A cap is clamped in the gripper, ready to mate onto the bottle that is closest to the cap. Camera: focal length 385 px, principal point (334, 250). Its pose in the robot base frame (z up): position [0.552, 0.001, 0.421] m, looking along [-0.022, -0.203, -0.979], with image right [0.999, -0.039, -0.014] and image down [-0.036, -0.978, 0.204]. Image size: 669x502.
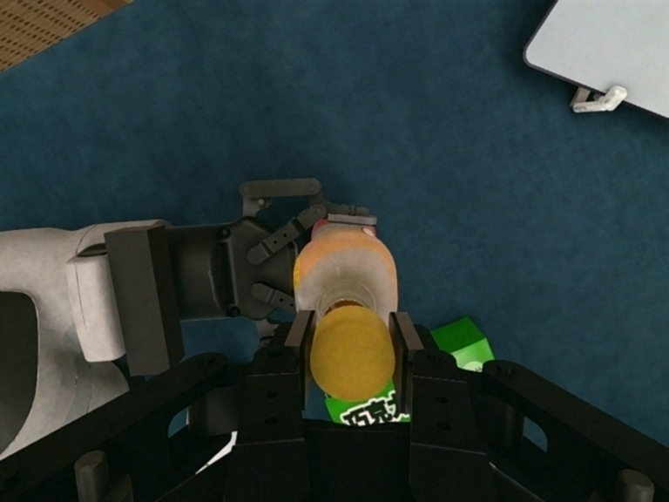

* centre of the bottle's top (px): (347, 323)
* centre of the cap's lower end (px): (352, 342)
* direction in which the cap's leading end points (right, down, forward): [0.04, -0.18, 0.98]
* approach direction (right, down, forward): [0.01, -0.20, 0.98]
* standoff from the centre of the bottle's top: 25.2 mm
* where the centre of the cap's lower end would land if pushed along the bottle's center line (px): (350, 318)
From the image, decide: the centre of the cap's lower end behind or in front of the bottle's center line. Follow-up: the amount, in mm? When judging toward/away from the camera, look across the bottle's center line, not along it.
in front, 2.5 mm
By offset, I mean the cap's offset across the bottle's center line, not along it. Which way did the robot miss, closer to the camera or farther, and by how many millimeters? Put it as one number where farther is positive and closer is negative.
-2.5 mm
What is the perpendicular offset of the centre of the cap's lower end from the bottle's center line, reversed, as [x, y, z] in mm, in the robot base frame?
[-1.6, -2.5, 0.0]
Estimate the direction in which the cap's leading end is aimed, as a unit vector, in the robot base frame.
[0.02, -0.03, -1.00]
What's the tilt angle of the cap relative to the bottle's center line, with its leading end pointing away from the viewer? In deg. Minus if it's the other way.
2
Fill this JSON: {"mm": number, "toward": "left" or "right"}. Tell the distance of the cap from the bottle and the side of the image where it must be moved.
{"mm": 1.7, "toward": "left"}
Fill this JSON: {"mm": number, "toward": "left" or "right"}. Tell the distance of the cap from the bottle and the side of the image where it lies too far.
{"mm": 1.7, "toward": "right"}
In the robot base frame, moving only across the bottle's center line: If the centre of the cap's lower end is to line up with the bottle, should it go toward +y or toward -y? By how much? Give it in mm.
-y, 2.5 mm
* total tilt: 2°
